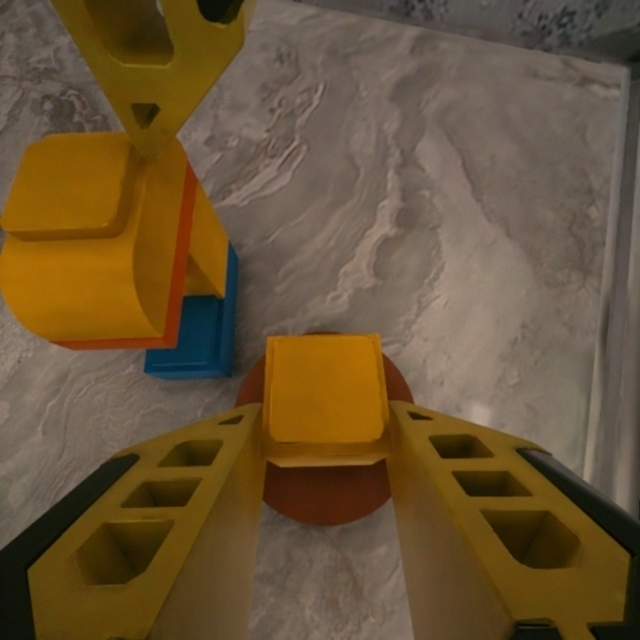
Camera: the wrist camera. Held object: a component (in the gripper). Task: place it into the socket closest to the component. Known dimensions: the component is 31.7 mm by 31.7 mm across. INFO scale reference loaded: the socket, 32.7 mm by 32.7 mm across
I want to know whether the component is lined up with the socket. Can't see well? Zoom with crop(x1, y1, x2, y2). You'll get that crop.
crop(260, 330, 440, 510)
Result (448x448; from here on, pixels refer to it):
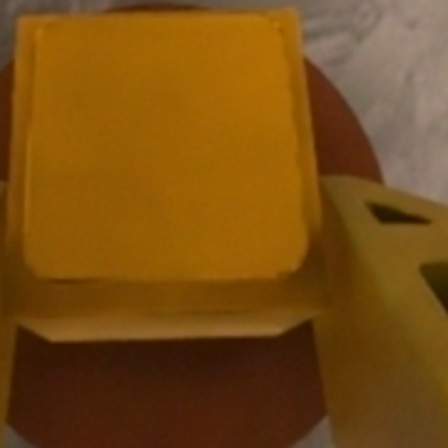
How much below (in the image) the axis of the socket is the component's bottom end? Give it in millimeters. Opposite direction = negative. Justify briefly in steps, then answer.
Lower end at (161, 219), socket at (160, 222)
Gap along the axis ≈ 5.6 mm
Pushed straight in, it lands at (161, 221)
Its miss has a component of 1.3 px toward the top of the picture
Scale that way ≈ 6.85 px/mm
Offset = 1.3 / 6.85 = 0.2 mm
So: -0.2
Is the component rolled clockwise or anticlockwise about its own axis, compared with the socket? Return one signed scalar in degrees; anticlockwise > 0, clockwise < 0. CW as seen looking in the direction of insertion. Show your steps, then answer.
Across its lower end, its midline runs from (52, 222) to (269, 216)
Matched to the socket, that would run from (52, 222) to (269, 215)
So it's rolled about 0°
So: 0
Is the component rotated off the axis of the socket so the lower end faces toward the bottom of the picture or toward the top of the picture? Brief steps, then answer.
Lower end at (161, 219)
30 mm back along its center line: (161, 169)
If it were straight, that would be at (158, 204)
The difference has a component of 35.6 px toward the top of the picture
At about 9.18 px/mm, that's 35.6 / 9.18 = 3.9 mm
Its upper end leans asin(3.9 / 30) = 7° that way, so its lower end points toward the bottom of the picture
So: down
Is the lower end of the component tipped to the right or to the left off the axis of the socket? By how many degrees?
left, 1°
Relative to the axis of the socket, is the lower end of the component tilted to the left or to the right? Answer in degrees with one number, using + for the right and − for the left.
-1
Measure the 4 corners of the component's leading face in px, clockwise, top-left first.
(55, 116), (260, 111), (280, 334), (49, 341)
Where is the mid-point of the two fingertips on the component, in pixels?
(163, 211)
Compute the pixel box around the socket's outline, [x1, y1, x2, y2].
[52, 111, 276, 343]
